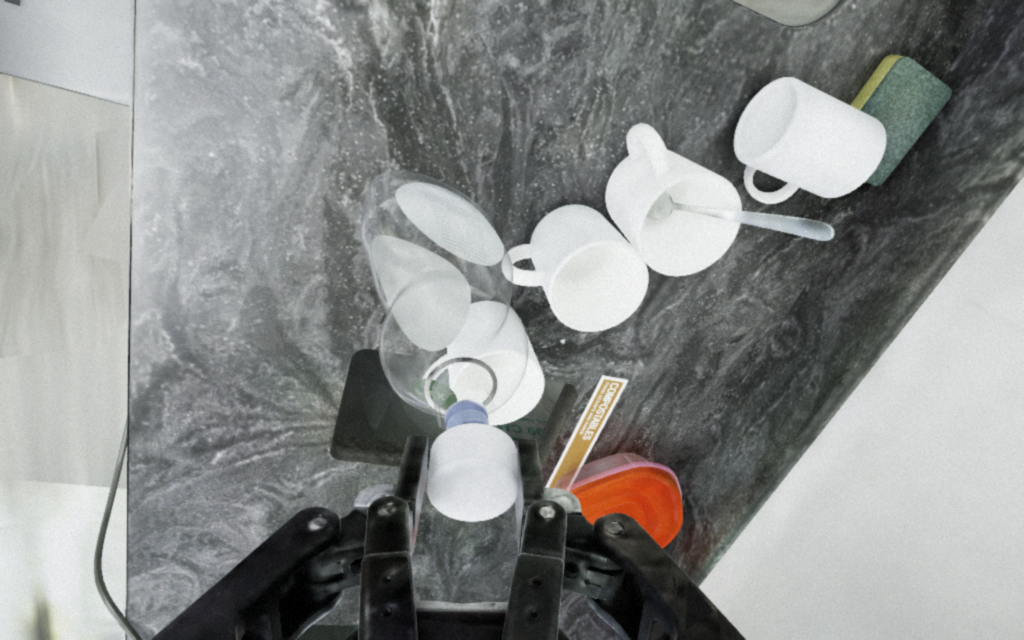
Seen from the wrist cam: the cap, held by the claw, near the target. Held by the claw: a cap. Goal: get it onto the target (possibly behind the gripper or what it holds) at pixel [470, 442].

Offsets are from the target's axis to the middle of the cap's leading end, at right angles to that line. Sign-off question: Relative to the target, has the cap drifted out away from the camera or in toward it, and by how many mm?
In toward the camera, 2.3 mm

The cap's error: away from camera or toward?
Toward the camera.

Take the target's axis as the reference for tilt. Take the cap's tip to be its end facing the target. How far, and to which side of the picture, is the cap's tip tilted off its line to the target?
7.5° to the right
